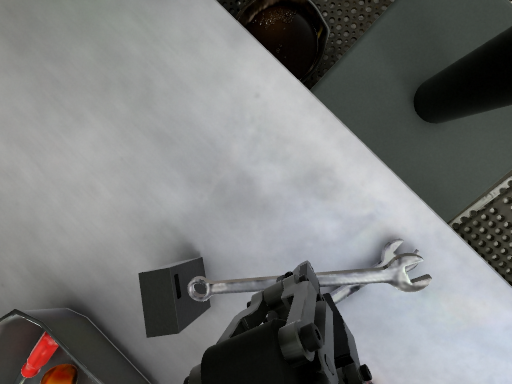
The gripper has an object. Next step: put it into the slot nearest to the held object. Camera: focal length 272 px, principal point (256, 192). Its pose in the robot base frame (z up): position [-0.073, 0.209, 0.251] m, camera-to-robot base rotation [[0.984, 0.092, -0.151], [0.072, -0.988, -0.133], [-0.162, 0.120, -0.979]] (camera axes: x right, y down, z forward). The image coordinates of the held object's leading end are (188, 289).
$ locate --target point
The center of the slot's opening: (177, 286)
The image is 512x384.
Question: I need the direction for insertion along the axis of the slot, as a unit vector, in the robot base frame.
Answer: [-0.95, -0.31, 0.00]
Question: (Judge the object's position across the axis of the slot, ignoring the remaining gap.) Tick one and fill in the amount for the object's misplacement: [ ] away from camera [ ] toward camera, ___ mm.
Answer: Toward camera, 10 mm
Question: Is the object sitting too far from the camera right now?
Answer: No
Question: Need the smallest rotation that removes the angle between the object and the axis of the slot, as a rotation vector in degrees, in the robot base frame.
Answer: [-1, 2, 4]
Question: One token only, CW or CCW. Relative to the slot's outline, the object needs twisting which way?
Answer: CW
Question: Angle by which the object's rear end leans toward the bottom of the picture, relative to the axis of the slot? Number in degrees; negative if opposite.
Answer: 5
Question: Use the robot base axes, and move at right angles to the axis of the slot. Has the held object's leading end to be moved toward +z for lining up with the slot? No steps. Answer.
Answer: no
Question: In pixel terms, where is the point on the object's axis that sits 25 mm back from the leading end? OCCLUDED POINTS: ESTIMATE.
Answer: (219, 287)
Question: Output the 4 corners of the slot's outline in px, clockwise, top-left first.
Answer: (173, 274), (178, 273), (181, 297), (177, 299)
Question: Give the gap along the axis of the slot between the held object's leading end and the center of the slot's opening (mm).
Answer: 15
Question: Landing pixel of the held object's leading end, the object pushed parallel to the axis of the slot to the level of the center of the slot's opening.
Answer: (171, 292)
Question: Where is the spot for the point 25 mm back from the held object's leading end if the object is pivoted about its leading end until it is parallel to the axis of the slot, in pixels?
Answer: (219, 284)
